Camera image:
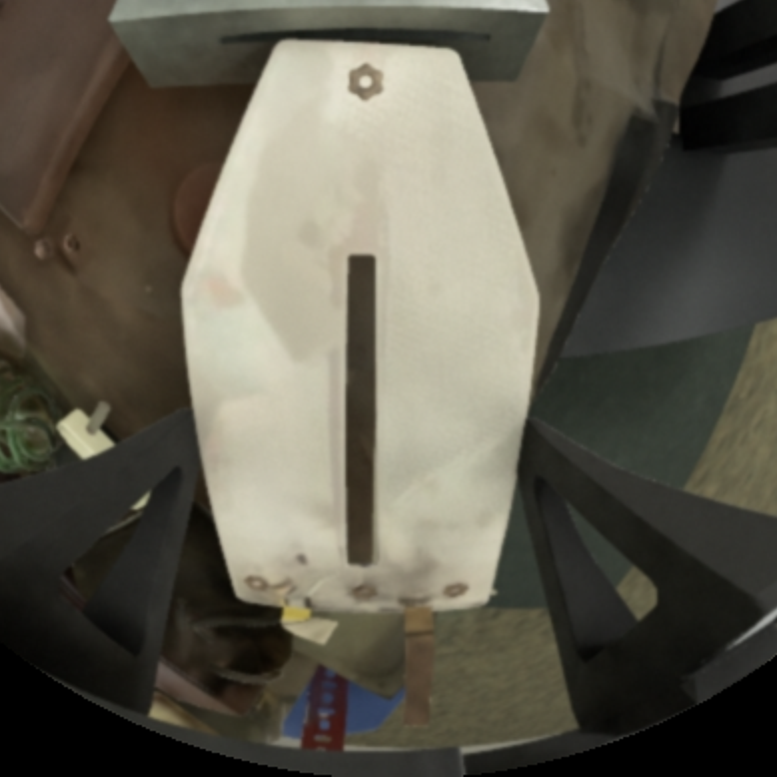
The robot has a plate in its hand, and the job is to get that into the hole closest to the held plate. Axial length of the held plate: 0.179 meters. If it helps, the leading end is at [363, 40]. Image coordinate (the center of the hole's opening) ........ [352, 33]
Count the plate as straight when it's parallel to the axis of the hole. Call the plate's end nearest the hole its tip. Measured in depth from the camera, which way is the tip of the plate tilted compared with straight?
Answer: Toward the camera
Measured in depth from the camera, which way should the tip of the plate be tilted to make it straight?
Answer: Away from the camera
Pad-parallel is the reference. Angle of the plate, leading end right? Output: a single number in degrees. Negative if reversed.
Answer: -1
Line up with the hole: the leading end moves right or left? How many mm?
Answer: Left, 2 mm
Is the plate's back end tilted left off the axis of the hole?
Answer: Yes
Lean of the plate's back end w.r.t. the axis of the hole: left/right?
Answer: Left
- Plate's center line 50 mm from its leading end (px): [358, 277]
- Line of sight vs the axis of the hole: 48 deg
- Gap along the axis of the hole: 2 mm
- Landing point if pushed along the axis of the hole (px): [363, 34]
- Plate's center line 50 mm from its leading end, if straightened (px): [366, 278]
